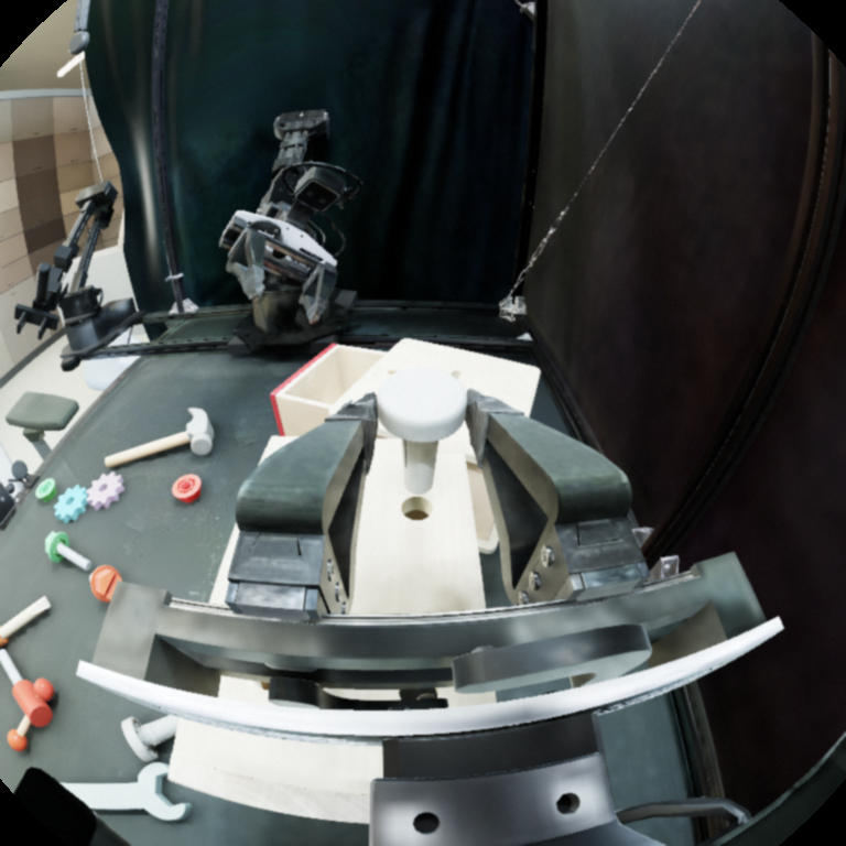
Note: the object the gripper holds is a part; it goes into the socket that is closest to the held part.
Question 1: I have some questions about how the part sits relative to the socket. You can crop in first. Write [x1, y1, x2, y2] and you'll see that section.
[350, 330, 580, 560]
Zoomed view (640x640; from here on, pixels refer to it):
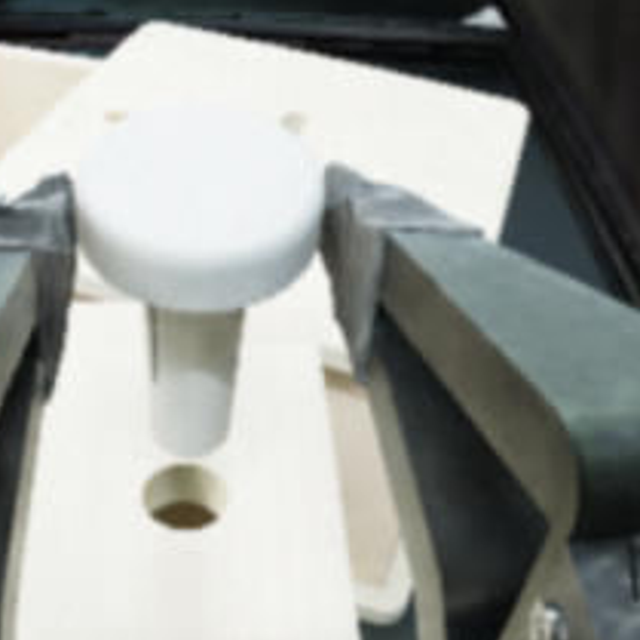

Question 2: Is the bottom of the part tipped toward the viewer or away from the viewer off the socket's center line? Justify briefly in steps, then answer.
If it were straight, the part would be seen about 43° from end-on
It's seen about 37° from end-on
Its upper end leans 43 - 37 = 6° toward the viewer, so its bottom points away from the viewer
=> Away

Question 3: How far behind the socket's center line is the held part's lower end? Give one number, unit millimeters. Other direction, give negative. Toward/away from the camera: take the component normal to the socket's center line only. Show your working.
Bottom at (189, 426), socket at (185, 496)
Gap along the axis ≈ 23.5 mm
Pushed straight in, it lands at (185, 512)
Its miss has a component of 16.4 px toward the viewer
Scale that way ≈ 4.13 px/mm
Offset = 16.4 / 4.13 = 4.0 mm
=> -4.0
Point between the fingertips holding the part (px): (197, 187)
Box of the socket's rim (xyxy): [142, 463, 228, 530]
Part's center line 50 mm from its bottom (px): (199, 202)
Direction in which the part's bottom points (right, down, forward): [-0.04, 0.72, 0.69]
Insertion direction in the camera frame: [-0.04, 0.79, 0.61]
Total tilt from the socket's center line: 6 degrees
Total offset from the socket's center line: 4.0 mm
